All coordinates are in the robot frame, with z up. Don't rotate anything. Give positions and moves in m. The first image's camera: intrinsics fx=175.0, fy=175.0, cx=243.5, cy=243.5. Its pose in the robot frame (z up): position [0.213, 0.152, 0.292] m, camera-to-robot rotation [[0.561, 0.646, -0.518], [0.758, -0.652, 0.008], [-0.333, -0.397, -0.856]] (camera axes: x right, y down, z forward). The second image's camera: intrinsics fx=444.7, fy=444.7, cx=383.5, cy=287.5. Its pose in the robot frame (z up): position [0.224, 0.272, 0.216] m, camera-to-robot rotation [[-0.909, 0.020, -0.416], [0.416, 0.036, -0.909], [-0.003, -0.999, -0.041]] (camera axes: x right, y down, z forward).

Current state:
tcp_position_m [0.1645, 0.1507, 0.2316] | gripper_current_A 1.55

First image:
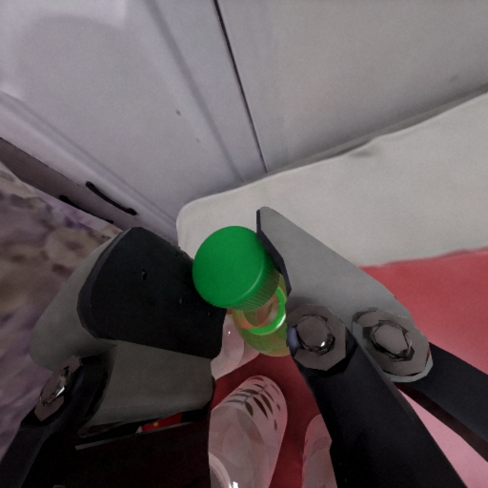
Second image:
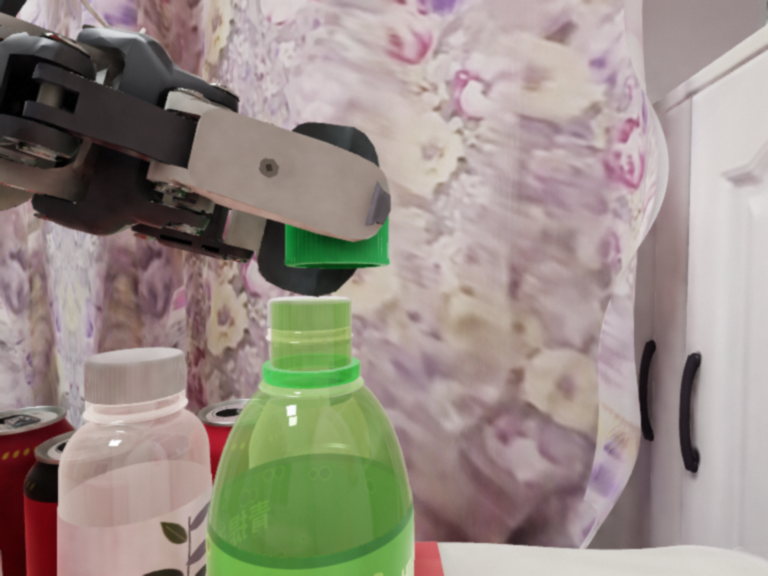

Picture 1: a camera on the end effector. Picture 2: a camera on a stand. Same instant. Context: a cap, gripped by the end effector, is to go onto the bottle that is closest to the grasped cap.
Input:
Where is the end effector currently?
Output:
[0.1645, 0.1507, 0.2316]
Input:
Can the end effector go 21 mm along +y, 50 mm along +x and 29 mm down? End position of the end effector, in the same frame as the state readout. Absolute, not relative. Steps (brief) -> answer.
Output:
Now at [0.1645, 0.1507, 0.2316]
Move by [0.0500, 0.0210, -0.0290]
x: 0.1645 + 0.0500 = 0.2145
y: 0.1507 + 0.0210 = 0.1717
z: 0.2316 - 0.0290 = 0.2026
Final answer: [0.2145, 0.1717, 0.2026]
